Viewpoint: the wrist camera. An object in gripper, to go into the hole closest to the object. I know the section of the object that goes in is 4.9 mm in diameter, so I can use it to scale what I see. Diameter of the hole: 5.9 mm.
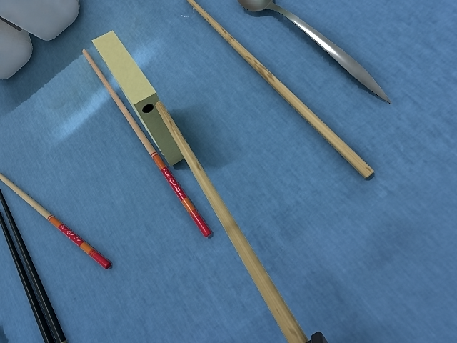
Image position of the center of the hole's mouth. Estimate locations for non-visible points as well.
(147, 108)

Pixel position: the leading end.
(158, 103)

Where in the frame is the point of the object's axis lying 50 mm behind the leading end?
(203, 180)

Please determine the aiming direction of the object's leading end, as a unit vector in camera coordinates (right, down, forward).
[-0.51, -0.79, 0.34]

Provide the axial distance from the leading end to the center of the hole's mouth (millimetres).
7.8 mm

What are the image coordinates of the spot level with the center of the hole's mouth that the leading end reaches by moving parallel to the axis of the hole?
(151, 93)

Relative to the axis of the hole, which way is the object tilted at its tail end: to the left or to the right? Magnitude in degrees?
Left, 4°

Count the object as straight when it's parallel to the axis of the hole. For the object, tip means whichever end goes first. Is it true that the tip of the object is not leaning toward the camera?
Yes

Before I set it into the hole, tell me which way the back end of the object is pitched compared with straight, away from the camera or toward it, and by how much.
Toward the camera by 2°

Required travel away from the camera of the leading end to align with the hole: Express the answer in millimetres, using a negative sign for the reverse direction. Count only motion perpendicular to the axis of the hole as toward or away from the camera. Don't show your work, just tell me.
9.0

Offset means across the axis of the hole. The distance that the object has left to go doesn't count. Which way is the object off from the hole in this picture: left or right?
right

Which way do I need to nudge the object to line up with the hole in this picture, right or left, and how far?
Left, 6.1 mm
